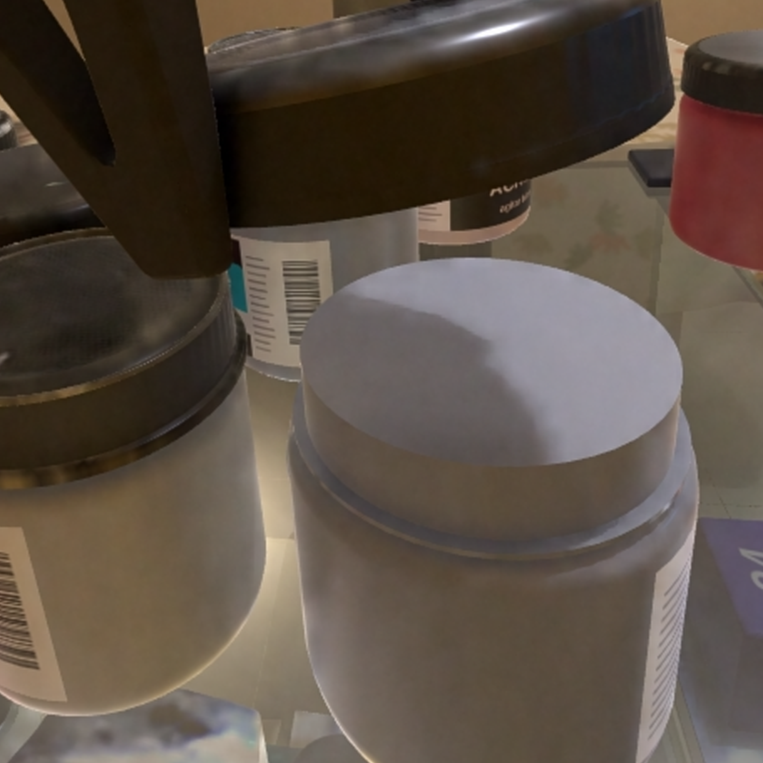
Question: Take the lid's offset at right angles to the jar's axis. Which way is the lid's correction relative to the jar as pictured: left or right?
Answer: Right
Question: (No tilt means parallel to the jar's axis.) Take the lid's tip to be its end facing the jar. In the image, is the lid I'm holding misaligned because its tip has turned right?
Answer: Yes
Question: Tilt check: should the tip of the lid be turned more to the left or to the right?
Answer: left
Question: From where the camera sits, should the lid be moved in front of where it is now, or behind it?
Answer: behind
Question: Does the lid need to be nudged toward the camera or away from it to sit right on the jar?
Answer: Away from it
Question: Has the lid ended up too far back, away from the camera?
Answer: No
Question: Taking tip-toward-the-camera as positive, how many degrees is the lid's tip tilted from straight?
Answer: 6 degrees
